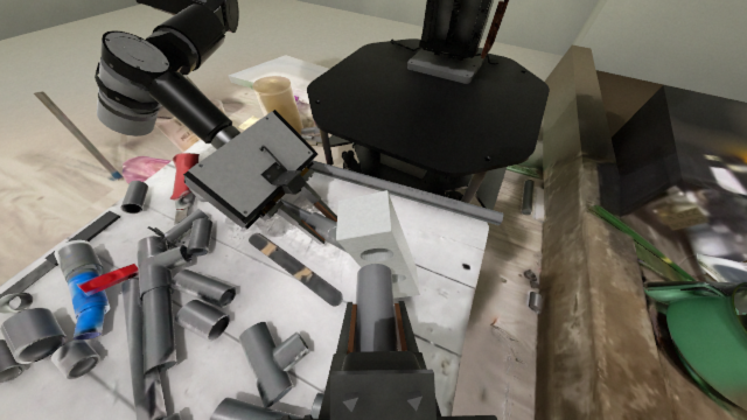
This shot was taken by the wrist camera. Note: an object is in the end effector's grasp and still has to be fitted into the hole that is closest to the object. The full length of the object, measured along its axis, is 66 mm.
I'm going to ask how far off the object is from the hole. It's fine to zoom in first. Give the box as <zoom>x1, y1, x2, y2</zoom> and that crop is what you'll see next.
<zoom>270, 200, 450, 380</zoom>
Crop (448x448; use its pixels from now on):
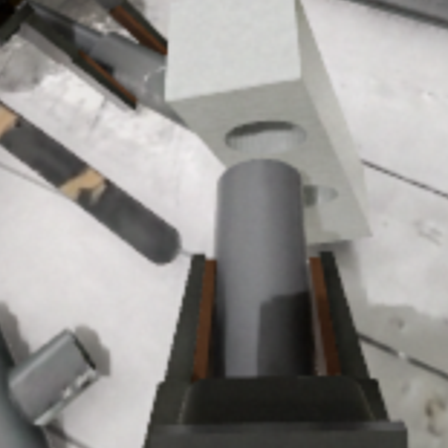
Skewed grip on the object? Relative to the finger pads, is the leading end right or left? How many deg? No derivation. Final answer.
0°
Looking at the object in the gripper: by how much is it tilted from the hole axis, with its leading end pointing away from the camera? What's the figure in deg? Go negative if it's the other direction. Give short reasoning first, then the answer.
If it were straight, the object would be seen about 70° from end-on
It's seen about 54° from end-on
Its back end leans 70 - 54 = 16° closer to the camera, so its leading end points farther from the camera
Final answer: 16
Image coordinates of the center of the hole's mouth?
(265, 138)
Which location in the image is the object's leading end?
(259, 184)
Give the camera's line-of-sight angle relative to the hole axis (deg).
65
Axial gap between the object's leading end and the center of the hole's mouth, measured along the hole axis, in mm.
17.6 mm
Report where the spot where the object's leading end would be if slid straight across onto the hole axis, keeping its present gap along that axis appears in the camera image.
(268, 187)
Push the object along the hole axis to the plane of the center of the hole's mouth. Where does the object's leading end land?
(257, 134)
